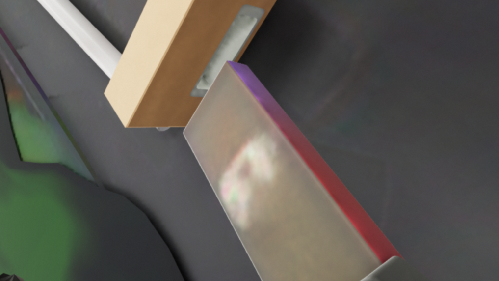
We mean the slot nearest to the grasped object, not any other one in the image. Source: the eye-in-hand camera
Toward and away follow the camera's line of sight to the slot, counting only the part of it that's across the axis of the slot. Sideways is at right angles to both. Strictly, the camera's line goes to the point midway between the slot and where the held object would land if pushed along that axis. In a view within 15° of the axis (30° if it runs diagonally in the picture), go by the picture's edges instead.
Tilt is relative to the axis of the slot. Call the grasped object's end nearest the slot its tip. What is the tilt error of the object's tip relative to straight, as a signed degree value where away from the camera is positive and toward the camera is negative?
+9.4°
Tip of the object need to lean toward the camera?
Yes
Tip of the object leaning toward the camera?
No
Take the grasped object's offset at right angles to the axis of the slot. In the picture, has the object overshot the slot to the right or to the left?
It has overshot to the left.
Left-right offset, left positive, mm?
22 mm
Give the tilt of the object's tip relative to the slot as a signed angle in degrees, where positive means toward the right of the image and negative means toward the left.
+4.5°
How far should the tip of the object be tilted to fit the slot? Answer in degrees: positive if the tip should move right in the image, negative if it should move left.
-4.5°
